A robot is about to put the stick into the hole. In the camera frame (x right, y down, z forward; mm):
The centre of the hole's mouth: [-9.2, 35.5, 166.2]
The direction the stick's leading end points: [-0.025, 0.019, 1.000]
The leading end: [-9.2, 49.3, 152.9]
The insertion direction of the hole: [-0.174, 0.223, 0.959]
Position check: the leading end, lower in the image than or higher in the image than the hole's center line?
lower
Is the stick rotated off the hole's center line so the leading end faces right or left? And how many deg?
right, 8°
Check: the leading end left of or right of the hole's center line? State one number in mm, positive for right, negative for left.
-1.6
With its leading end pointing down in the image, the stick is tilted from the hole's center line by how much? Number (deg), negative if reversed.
-12
